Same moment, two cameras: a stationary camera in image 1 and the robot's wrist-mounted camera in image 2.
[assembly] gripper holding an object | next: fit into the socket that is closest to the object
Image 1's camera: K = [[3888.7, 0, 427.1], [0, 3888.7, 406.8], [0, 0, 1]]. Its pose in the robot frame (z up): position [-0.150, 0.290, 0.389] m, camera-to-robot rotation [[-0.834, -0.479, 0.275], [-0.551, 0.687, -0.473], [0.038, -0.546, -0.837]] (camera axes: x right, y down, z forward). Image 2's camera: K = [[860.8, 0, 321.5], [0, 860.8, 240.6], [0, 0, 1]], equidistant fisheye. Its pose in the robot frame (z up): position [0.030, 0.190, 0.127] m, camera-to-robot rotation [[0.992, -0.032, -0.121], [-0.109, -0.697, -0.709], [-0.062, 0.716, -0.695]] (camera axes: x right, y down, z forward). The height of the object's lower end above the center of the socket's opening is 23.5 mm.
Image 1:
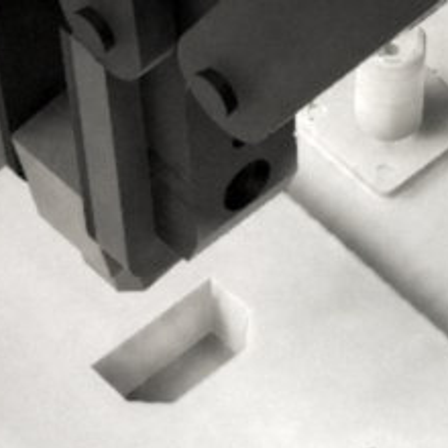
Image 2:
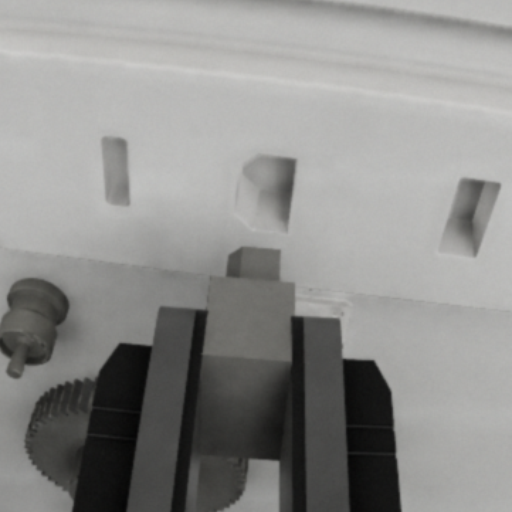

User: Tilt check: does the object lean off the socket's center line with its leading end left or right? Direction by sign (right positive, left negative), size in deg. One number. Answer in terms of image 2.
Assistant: -3

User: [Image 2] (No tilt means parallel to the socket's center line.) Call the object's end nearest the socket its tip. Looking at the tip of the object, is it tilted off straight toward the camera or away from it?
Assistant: Away

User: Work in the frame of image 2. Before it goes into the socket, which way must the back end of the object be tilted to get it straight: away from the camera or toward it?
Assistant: The back end must be tilted 9° away from the camera.

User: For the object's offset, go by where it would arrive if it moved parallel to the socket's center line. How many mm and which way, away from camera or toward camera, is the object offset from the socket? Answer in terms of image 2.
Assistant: 1.8 mm toward the camera.

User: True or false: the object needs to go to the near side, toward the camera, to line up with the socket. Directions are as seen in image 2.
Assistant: False
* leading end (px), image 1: (162, 235)
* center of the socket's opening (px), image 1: (180, 346)
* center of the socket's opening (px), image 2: (264, 195)
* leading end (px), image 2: (251, 288)
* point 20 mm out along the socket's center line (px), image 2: (250, 278)
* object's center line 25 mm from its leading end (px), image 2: (243, 406)
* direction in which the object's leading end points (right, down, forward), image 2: [-0.02, -0.61, 0.79]
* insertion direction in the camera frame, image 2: [0.06, -0.72, 0.70]
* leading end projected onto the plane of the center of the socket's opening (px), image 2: (267, 188)
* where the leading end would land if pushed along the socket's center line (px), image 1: (166, 353)

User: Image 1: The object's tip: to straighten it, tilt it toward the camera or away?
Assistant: Toward, by 3°.

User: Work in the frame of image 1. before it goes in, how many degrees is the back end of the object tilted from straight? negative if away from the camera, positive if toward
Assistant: +3°
